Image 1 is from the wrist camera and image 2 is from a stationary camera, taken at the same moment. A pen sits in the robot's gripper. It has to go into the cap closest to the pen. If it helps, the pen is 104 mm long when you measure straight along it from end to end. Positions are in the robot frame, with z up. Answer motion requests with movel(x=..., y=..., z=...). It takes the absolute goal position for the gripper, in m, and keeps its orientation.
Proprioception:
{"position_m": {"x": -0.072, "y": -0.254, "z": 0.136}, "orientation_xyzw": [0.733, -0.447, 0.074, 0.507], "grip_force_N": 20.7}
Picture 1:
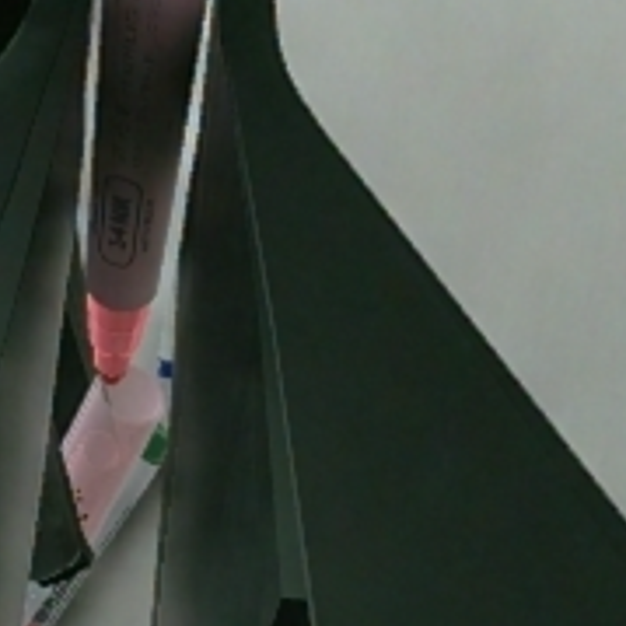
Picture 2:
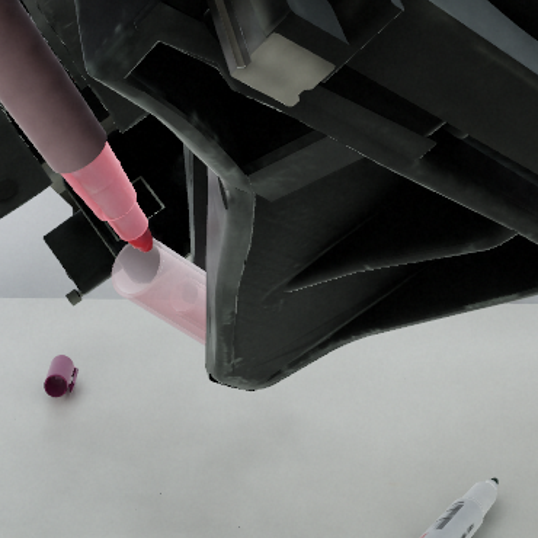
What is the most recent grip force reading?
20.7 N
